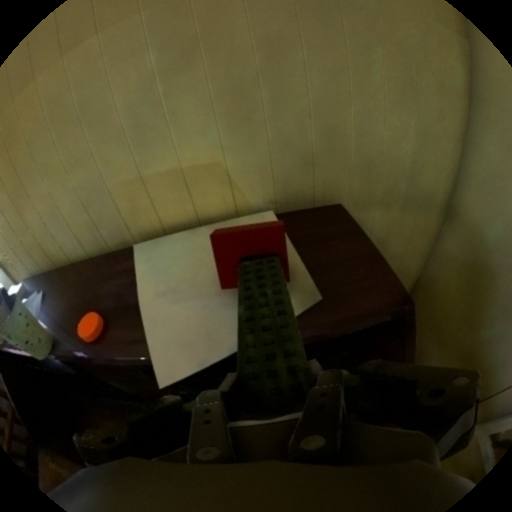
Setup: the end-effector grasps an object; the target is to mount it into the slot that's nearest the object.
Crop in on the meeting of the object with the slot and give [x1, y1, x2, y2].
[160, 210, 360, 410]
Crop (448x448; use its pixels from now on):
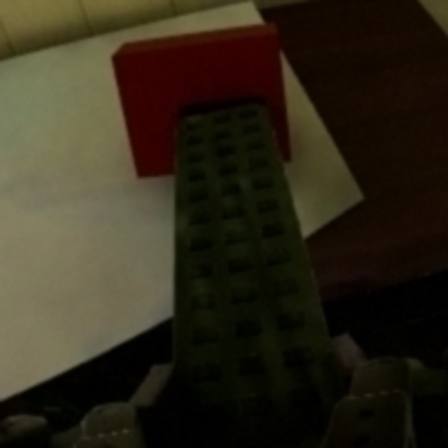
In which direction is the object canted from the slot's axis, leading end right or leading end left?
Left
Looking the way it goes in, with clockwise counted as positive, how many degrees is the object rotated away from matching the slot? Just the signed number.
-3
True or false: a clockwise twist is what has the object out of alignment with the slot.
False
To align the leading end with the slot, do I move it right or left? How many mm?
Right, 0.2 mm
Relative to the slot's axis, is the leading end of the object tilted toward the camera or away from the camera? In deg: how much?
Toward, 11°
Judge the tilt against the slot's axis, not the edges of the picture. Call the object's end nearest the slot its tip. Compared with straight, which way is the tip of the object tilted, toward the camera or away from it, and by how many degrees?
Toward the camera, 11°
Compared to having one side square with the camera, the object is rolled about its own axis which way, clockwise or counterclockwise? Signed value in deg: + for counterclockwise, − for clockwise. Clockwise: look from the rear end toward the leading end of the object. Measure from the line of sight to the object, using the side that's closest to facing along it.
5
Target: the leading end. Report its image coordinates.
[223, 123]
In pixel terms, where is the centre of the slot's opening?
[224, 120]
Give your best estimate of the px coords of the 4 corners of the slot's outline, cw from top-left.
[175, 105], [267, 94], [271, 134], [182, 144]
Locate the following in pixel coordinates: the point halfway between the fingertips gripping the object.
[256, 380]
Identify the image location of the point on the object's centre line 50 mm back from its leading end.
[231, 186]
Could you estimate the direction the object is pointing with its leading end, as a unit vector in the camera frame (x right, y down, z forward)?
[-0.05, -0.50, 0.86]
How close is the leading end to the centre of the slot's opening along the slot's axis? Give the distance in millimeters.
Unclear from this far: probably 8 to 35 mm. A closer look would help.
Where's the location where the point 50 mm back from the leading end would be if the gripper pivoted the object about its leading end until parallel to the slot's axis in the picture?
[220, 168]
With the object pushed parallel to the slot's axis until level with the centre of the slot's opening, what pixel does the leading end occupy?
[224, 115]
